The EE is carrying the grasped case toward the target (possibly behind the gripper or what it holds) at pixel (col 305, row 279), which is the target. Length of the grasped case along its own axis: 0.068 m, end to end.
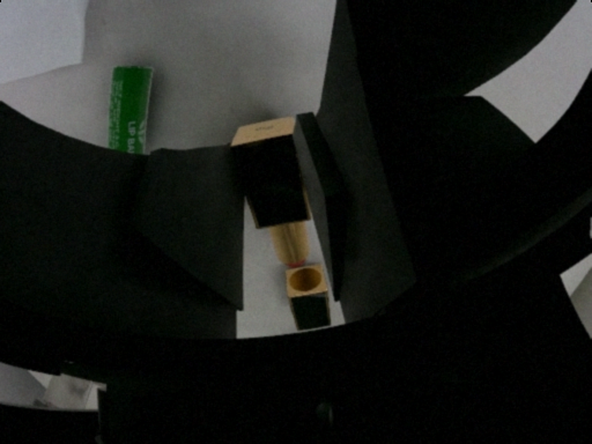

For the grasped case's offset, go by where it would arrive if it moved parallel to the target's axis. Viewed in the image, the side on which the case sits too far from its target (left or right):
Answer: Left

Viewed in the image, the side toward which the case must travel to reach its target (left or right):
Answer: Right

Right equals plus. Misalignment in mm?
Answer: -3.4 mm

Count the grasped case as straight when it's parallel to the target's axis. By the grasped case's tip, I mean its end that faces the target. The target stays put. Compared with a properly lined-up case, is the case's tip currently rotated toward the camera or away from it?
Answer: The tip is rotated 6° away from the camera.

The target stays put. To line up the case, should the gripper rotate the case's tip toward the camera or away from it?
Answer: Rotate the tip 6° toward the camera.

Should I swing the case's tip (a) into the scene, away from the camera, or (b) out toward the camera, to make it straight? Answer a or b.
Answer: b

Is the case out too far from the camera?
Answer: No
